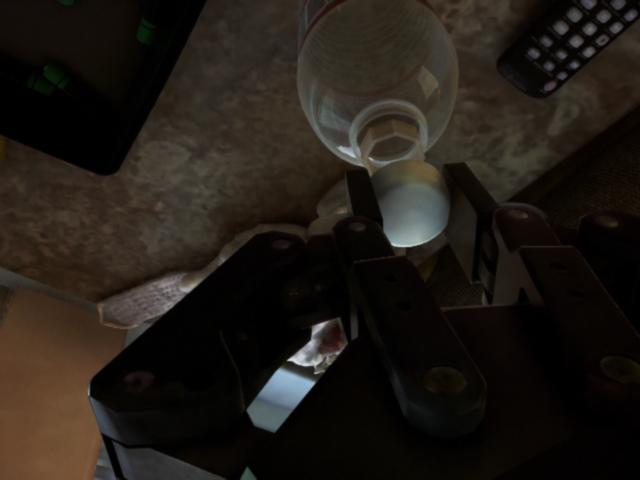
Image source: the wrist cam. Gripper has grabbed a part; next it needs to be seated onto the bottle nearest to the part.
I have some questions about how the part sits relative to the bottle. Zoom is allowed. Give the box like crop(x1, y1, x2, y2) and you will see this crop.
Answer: crop(320, 120, 490, 290)
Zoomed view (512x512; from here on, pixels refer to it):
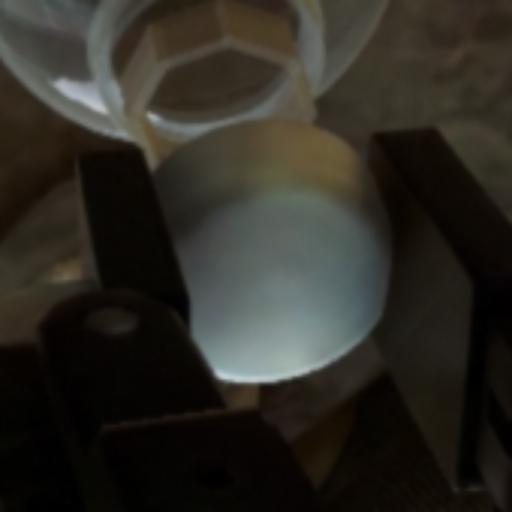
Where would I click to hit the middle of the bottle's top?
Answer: (221, 117)
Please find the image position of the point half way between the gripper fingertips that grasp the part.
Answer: (250, 225)
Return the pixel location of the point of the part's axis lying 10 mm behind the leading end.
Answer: (270, 283)
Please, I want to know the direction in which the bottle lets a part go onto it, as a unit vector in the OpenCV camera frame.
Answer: [-0.03, -0.71, 0.70]
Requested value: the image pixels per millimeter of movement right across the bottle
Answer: 9.0
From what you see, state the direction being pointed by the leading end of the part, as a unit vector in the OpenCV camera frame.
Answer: [-0.05, -0.61, 0.79]
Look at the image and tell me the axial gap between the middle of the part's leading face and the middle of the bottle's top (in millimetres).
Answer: 17.6 mm
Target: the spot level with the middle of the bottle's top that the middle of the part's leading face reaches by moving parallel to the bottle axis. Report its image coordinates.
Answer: (230, 127)
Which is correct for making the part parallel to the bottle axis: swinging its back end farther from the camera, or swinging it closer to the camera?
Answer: Farther
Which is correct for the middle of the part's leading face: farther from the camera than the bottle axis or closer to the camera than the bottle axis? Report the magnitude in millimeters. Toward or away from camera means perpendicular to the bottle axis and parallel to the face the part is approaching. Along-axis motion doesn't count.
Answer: Farther, 1.6 mm
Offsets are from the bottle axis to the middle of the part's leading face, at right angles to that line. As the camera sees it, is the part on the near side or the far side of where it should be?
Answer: the far side
